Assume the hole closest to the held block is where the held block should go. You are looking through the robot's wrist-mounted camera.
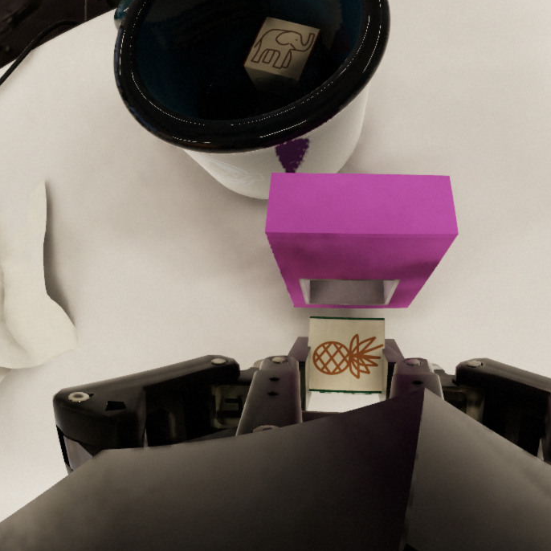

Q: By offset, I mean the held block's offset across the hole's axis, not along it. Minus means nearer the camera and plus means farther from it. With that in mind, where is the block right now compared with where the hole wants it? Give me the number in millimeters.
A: +12.2 mm
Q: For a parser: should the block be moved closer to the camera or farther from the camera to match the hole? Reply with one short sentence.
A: It should be moved closer to the camera.
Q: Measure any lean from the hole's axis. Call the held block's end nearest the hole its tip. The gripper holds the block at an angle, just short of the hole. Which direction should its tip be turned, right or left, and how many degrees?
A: Left, 1.6 degrees
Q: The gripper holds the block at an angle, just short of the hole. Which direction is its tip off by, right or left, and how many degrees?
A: Right, 1.6 degrees
